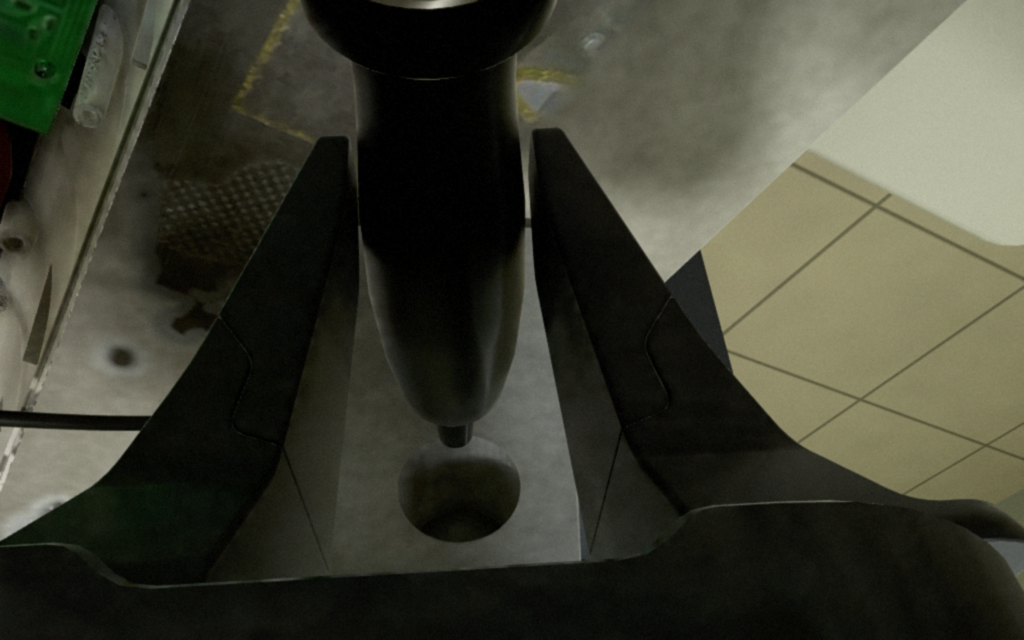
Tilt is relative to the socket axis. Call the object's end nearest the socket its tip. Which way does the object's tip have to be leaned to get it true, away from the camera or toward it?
Toward
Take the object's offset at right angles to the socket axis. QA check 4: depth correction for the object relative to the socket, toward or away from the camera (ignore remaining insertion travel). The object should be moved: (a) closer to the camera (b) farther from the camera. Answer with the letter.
a
